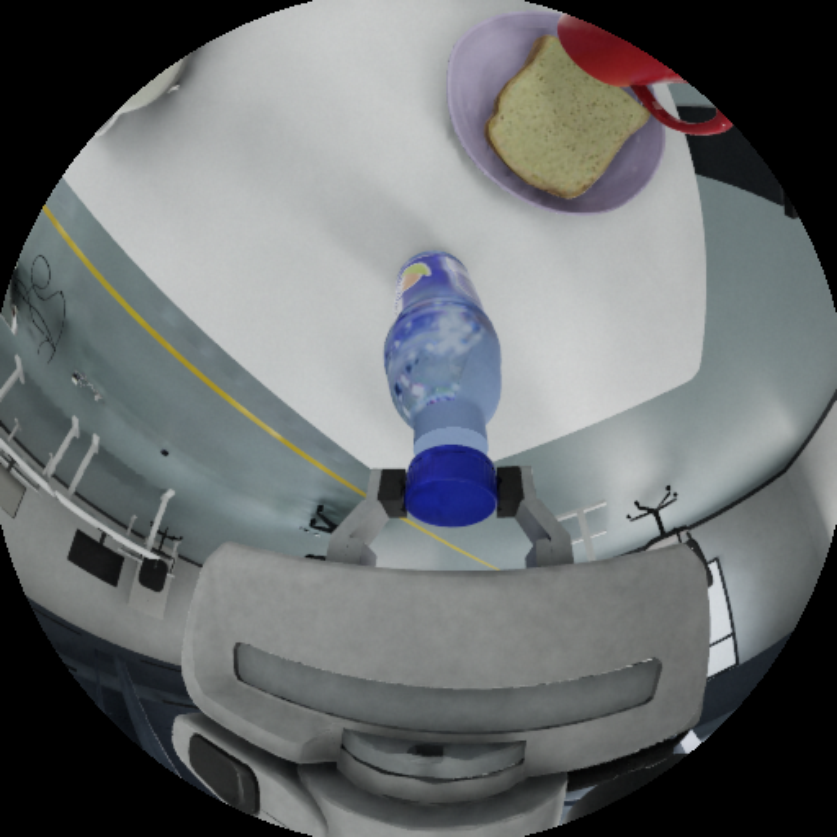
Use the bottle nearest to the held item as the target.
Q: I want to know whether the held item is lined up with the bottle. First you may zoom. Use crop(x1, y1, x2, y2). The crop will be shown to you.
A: crop(390, 390, 560, 560)
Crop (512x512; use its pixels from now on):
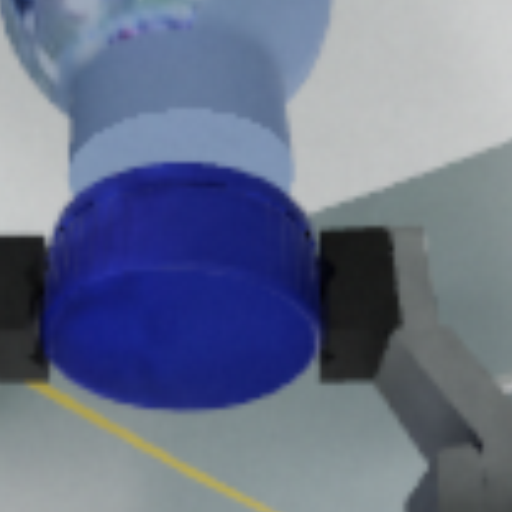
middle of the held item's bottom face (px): [183, 251]
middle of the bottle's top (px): [181, 182]
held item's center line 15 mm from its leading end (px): [182, 334]
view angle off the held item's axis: 52.3°
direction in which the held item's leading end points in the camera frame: [0.08, -0.66, 0.74]
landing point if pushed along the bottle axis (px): [180, 207]
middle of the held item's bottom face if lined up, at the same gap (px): [185, 227]
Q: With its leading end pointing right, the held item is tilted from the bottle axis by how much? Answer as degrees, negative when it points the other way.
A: +3.7
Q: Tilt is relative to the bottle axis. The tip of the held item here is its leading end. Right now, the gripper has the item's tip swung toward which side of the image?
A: Right
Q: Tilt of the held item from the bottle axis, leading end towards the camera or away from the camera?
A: away
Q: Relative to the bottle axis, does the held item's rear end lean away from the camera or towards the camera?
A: towards
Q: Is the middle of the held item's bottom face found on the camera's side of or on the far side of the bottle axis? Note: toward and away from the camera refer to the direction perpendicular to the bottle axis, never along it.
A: far side
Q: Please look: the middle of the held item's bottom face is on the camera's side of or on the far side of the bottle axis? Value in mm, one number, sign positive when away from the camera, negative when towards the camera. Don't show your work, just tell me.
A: +6.7
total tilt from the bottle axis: 7.5°
